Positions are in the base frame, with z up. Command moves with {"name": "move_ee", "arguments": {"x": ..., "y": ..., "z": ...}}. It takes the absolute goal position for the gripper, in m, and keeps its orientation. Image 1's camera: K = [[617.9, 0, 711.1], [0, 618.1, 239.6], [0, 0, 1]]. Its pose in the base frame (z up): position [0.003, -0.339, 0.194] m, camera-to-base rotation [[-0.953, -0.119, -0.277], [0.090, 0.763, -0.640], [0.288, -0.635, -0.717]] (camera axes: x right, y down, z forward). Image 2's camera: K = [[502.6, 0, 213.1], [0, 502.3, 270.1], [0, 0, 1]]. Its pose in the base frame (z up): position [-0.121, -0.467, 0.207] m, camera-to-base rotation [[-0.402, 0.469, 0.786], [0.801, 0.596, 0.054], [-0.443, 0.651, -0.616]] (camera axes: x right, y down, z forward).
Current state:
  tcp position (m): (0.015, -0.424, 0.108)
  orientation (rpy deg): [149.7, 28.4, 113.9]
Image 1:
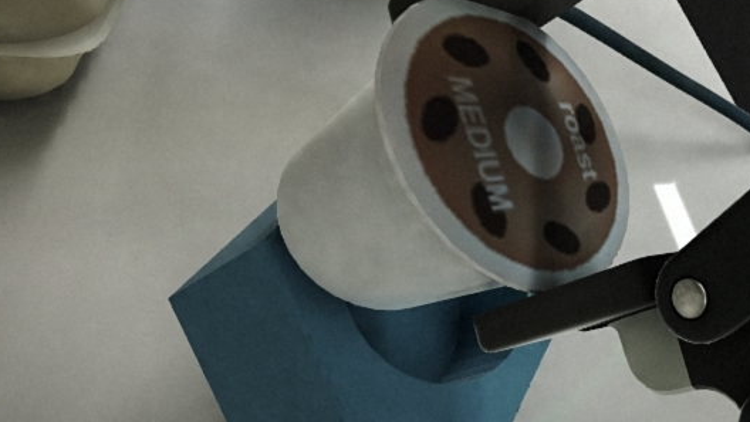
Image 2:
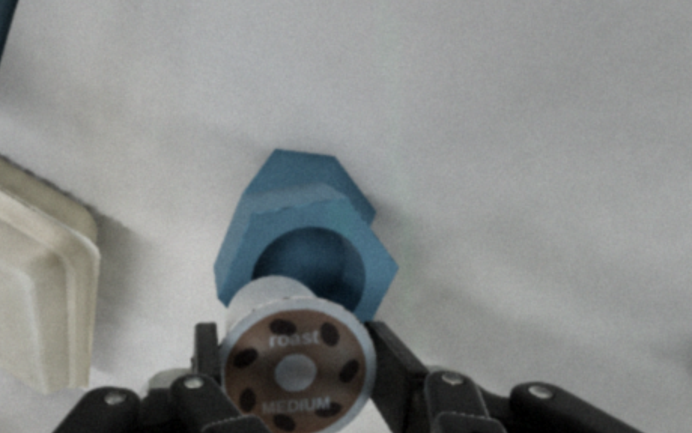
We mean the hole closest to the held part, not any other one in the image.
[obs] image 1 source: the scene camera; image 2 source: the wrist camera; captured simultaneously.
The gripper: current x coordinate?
0.015 m
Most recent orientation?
[149.7, 28.4, 113.9]
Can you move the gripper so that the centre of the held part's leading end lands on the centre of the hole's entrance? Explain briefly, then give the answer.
Now at (0.015, -0.424, 0.108)
Move by (-0.013, 0.003, -0.015)
x: 0.015 - 0.013 = 0.002
y: -0.424 + 0.003 = -0.421
z: 0.108 - 0.015 = 0.093
So: {"name": "move_ee", "arguments": {"x": 0.002, "y": -0.421, "z": 0.093}}
